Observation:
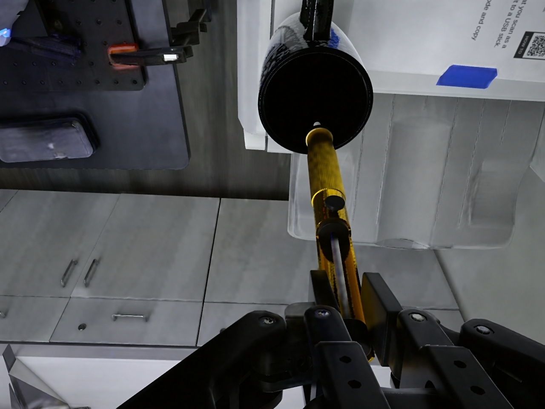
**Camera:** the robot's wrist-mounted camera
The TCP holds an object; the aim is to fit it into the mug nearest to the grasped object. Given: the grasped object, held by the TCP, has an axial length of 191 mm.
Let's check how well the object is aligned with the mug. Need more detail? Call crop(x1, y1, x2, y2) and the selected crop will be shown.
crop(220, 20, 410, 210)
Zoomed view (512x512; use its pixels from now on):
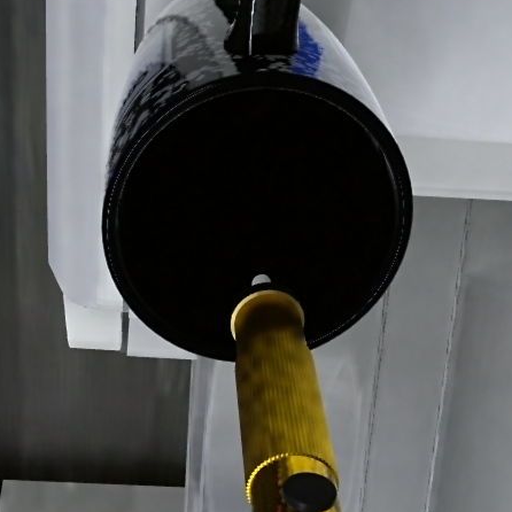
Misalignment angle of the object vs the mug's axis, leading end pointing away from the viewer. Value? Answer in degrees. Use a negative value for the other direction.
1.1
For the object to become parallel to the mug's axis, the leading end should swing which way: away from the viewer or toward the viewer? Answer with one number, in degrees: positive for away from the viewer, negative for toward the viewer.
-1.1
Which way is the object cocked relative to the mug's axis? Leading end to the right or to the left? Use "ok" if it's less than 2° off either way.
ok
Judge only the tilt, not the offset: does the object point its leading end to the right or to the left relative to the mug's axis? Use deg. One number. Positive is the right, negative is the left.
0.3
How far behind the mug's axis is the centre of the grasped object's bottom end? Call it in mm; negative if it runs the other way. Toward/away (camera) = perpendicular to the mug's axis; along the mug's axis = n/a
14.2
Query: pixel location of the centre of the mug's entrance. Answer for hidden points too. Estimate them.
(256, 233)
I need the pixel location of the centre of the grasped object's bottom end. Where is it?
(261, 282)
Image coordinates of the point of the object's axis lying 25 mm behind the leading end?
(267, 325)
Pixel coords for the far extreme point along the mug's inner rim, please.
(275, 353)
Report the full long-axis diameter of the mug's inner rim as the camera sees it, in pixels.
291
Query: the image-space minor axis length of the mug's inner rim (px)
261
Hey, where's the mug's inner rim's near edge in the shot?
(233, 91)
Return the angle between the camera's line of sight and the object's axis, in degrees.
27.7
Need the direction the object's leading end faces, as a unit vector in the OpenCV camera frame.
[0.02, -0.63, 0.78]
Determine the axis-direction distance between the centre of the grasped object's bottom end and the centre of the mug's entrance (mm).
2.0
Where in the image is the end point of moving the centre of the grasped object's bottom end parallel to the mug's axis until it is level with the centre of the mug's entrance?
(260, 279)
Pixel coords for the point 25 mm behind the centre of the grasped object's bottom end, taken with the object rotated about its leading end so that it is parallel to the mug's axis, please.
(268, 327)
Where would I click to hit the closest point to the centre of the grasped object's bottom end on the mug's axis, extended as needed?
(256, 237)
